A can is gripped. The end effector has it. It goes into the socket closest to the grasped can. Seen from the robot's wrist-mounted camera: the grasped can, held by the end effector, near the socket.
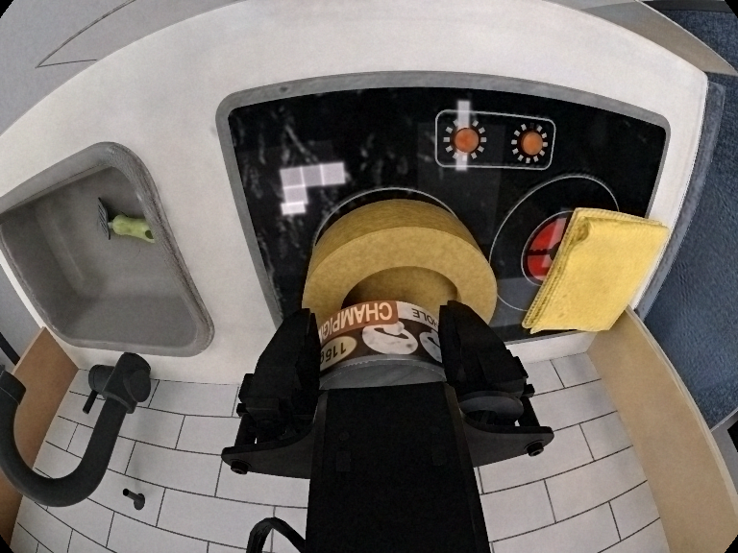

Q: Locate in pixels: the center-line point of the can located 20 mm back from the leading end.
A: (382, 375)
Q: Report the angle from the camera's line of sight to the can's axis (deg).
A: 56°
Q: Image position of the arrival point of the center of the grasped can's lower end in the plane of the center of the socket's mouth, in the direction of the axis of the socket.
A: (378, 325)
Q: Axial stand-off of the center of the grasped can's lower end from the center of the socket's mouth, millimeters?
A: 11.5 mm
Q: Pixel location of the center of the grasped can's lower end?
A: (379, 341)
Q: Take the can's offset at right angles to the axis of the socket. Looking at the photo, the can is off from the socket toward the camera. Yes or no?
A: No
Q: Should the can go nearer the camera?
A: Yes
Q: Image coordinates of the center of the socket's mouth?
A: (402, 316)
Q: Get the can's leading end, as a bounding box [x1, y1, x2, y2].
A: [317, 299, 441, 371]
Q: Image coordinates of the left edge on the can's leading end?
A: (319, 347)
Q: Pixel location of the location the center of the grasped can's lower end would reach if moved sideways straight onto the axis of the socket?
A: (404, 332)
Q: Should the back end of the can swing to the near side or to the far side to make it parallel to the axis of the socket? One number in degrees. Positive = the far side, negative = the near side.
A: -7
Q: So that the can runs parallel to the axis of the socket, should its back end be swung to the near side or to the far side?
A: Near side
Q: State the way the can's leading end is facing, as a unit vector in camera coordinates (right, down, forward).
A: [-0.04, -0.69, 0.72]
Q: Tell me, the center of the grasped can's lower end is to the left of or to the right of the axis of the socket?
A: Left
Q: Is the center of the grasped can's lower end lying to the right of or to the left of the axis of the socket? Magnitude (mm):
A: Left, 13.1 mm
